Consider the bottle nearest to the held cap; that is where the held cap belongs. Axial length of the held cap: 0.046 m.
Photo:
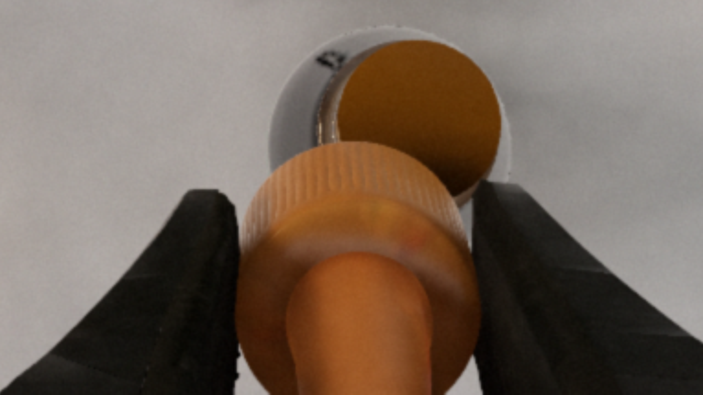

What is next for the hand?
Tilt the held cap's back end 21 deg toward the top of the picture, pivoting on its leading end. Shift the held cap 11 mm to the right and 19 mm toward the top of the picture. Then guide it straight on.
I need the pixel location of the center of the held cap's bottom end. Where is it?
(351,248)
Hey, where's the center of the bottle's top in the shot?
(419,120)
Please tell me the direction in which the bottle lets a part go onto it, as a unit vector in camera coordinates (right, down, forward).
[0.00, 0.22, 0.98]
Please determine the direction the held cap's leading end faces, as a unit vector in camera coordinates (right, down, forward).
[-0.01, -0.14, 0.99]
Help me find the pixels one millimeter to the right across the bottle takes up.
6.5
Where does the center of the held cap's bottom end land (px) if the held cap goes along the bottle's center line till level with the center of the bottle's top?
(350,245)
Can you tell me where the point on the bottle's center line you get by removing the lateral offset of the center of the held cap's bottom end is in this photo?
(425,115)
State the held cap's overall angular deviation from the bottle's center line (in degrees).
21 deg
